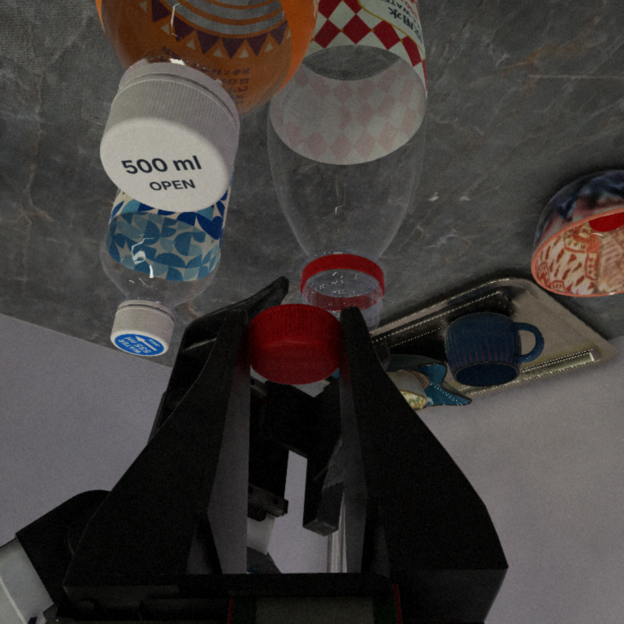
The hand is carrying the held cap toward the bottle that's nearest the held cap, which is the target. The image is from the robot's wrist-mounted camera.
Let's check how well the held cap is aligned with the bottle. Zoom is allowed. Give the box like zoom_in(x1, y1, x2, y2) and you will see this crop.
zoom_in(200, 170, 480, 450)
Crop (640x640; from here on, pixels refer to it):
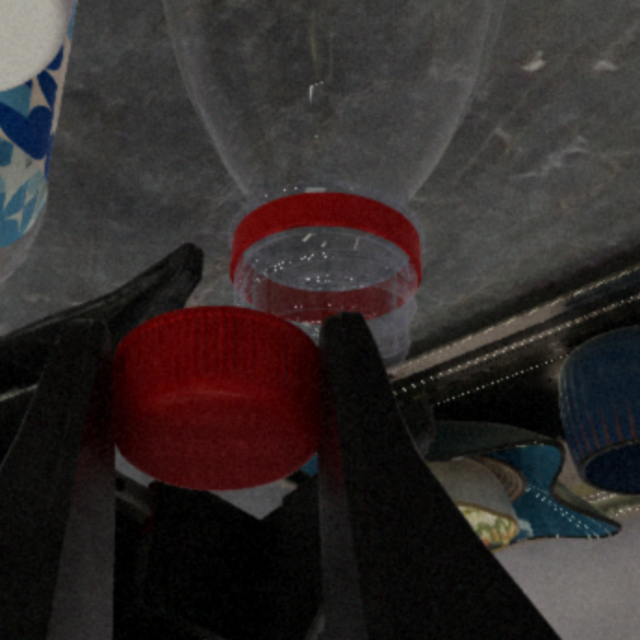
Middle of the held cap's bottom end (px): (218, 366)
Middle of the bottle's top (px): (323, 348)
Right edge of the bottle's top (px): (409, 352)
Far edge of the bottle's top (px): (318, 387)
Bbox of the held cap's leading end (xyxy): [114, 304, 322, 420]
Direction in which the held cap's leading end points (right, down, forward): [-0.01, -0.81, 0.58]
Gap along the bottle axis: 5.6 mm
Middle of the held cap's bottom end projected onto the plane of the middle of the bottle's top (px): (221, 331)
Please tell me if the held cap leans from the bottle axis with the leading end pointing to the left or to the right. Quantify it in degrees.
3° left
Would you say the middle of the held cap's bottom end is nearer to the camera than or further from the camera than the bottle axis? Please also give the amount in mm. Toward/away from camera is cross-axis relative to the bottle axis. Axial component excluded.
3.4 mm nearer
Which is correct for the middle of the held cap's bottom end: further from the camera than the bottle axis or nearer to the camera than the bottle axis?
Nearer
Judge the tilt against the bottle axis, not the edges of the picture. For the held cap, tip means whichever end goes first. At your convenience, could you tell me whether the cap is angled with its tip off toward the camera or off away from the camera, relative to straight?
Away
